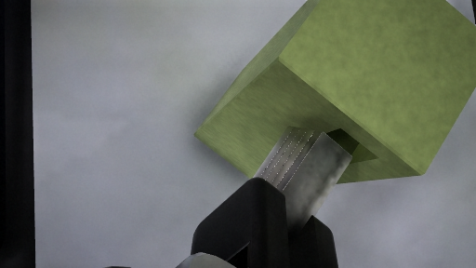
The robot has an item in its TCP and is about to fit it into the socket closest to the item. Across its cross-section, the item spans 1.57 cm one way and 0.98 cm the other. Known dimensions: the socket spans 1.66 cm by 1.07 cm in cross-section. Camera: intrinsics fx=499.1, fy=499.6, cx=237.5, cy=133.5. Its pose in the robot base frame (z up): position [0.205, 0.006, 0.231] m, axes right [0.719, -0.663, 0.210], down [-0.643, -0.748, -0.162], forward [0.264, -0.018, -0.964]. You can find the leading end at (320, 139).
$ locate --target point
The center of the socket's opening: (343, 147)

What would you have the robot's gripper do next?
Tilt the item's rear end 5 deg toward the viewer, pivoting on its leading end. Turn it 15 deg anticlockwise, as seen from its rear end. Move the item 0.0054 m to the right. Then slide it straight in.

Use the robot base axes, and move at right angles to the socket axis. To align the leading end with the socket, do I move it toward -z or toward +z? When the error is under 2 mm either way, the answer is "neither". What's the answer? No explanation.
neither

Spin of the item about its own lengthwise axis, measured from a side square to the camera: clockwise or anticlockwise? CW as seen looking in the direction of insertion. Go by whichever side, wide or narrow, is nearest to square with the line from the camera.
clockwise

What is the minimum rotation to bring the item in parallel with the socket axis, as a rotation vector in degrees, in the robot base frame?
[-1, 5, -1]

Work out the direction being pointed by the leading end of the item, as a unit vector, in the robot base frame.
[0.97, 0.22, 0.09]

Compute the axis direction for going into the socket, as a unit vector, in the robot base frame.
[0.98, 0.20, 0.00]

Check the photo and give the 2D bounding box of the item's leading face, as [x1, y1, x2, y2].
[288, 124, 354, 156]

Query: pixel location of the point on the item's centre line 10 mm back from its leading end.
(296, 175)

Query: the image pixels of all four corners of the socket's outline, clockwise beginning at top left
(311, 138), (341, 127), (379, 158), (345, 164)

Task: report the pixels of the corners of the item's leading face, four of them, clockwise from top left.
(288, 124), (324, 129), (354, 156), (316, 148)

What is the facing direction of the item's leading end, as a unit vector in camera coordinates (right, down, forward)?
[0.57, -0.80, 0.17]

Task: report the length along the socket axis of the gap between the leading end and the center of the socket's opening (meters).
0.0016 m

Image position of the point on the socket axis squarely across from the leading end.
(339, 153)

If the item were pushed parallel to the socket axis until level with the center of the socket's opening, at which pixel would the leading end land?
(323, 134)
